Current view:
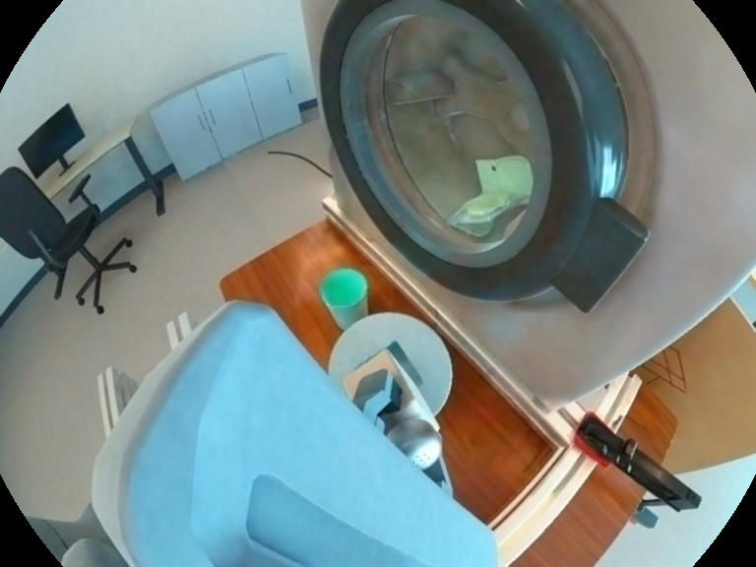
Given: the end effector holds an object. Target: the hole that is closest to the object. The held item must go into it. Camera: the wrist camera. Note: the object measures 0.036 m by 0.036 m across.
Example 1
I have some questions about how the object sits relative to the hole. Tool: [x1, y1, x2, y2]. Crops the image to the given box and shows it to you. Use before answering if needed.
[230, 290, 480, 540]
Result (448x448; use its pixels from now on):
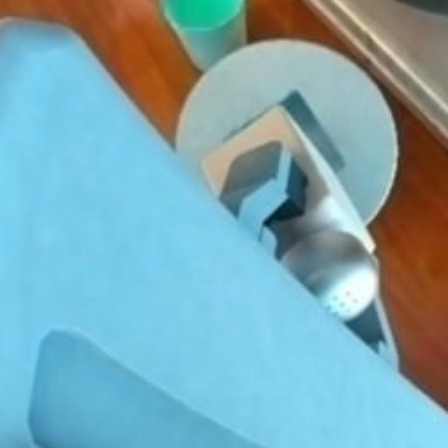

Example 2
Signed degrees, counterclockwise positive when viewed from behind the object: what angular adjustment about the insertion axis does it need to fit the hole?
-2

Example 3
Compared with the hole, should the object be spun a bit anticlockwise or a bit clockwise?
clockwise

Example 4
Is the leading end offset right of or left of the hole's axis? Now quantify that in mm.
Left, 2 mm

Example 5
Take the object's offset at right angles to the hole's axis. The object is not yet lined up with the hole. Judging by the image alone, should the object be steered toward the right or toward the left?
Toward the right

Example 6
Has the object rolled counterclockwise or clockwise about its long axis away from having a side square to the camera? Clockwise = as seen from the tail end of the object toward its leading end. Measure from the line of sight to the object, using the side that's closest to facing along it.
Counterclockwise

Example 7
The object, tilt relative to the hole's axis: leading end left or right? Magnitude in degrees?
Left, 24°

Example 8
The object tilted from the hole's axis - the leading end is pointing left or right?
Left

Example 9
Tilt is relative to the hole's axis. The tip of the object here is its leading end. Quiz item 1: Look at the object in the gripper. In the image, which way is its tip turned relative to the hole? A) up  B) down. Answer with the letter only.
A

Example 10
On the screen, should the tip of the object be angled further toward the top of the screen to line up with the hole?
No
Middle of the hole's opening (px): (282, 151)
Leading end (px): (266, 164)
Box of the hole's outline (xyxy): [219, 87, 347, 213]
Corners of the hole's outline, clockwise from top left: (219, 136), (296, 87), (347, 166), (268, 213)
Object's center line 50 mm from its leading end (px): (308, 242)
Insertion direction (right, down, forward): [0.18, 0.16, 0.97]
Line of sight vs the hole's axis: 12°
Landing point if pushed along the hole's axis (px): (278, 153)
